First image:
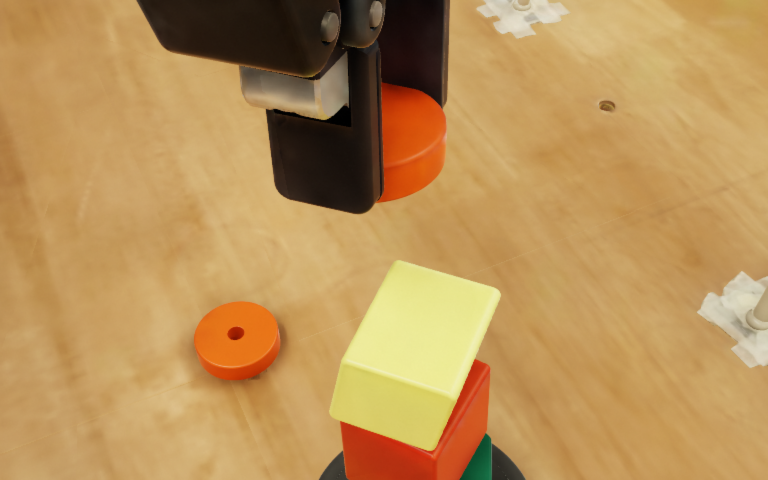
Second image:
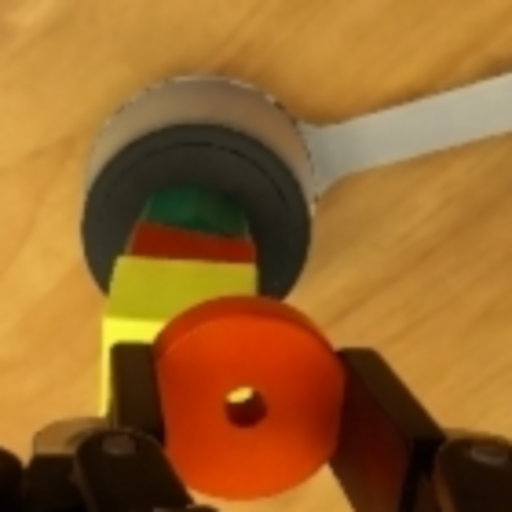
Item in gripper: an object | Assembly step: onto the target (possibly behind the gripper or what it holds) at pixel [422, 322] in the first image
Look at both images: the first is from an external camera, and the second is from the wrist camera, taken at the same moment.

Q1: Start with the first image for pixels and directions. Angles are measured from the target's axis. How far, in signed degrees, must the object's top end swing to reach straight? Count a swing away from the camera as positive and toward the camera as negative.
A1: -8°

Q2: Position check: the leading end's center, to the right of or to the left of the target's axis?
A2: Left

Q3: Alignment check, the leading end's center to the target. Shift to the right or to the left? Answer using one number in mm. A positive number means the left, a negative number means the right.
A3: -12.0

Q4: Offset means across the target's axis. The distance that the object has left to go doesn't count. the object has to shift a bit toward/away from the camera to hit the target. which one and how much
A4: toward, 18.1 mm

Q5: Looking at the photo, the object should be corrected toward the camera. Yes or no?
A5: Yes
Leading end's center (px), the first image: [363, 158]
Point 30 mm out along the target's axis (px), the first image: [421, 235]
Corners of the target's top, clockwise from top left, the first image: [394, 256], [500, 286], [454, 396], [339, 359]
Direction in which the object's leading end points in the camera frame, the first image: [0.00, 0.78, 0.63]
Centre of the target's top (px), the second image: [175, 379]
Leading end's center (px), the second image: [236, 385]
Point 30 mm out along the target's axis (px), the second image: [167, 447]
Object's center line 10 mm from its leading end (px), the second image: [245, 411]
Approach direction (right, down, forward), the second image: [0.18, -0.37, 0.91]
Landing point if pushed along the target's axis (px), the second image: [234, 308]
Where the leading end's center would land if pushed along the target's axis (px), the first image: [371, 266]

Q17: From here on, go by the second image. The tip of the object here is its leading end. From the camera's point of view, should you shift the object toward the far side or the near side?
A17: The far side

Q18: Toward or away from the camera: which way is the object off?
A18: Toward the camera

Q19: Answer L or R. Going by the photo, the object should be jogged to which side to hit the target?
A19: L
